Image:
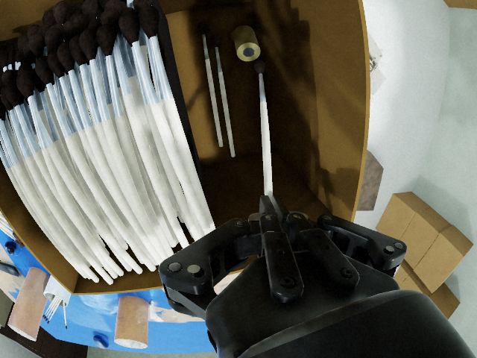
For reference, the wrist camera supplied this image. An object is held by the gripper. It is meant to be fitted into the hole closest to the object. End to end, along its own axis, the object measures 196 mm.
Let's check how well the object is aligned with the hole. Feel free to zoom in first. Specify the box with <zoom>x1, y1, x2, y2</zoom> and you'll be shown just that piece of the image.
<zoom>210, 10, 310, 110</zoom>
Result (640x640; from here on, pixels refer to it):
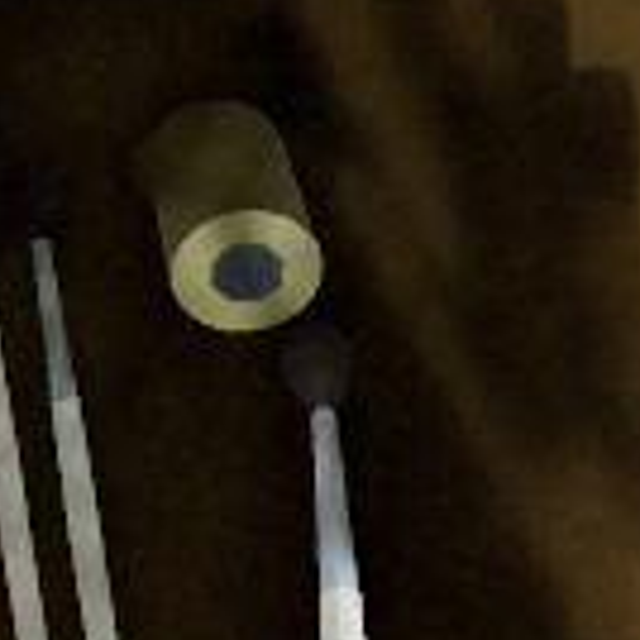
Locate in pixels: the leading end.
(315, 333)
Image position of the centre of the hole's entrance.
(247, 272)
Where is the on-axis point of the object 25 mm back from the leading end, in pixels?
(325, 437)
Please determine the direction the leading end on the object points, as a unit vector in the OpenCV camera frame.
[-0.01, -0.97, 0.22]
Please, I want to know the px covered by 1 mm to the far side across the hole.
4.2
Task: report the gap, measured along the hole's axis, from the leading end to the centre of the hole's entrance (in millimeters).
23.8
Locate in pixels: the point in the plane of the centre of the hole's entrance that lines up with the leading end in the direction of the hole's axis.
(294, 264)
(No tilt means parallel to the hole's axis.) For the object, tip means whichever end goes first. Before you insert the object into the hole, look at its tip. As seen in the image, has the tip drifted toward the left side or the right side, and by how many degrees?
The right side, 7 degrees
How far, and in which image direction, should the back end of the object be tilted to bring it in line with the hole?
7° to the right
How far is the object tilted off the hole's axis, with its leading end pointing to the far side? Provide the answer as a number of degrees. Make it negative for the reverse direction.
-8
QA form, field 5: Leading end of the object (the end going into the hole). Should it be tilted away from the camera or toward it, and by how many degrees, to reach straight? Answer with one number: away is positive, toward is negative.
8°
